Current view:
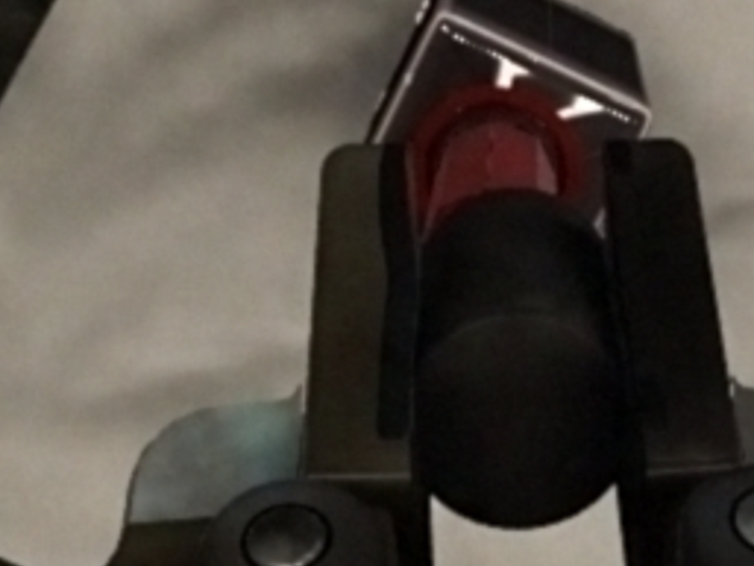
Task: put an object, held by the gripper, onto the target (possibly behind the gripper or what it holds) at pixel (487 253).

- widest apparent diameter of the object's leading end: 196 px
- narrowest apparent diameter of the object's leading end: 185 px
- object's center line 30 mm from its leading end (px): (518, 399)

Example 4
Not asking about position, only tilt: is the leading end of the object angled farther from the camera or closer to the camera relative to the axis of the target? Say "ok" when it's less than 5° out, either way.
ok
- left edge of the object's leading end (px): (417, 277)
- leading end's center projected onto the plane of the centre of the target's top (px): (515, 233)

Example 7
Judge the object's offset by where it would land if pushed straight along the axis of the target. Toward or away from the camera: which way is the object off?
Toward the camera

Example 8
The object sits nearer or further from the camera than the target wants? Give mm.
Nearer, 2.1 mm.
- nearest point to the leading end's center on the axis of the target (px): (485, 302)
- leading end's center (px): (515, 280)

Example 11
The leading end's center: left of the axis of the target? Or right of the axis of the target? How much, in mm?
right, 2.5 mm

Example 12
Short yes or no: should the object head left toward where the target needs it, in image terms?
Yes
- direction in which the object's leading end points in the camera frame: [-0.05, -0.27, 0.96]

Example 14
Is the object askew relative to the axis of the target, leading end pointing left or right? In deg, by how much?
0°
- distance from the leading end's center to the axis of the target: 3.3 mm
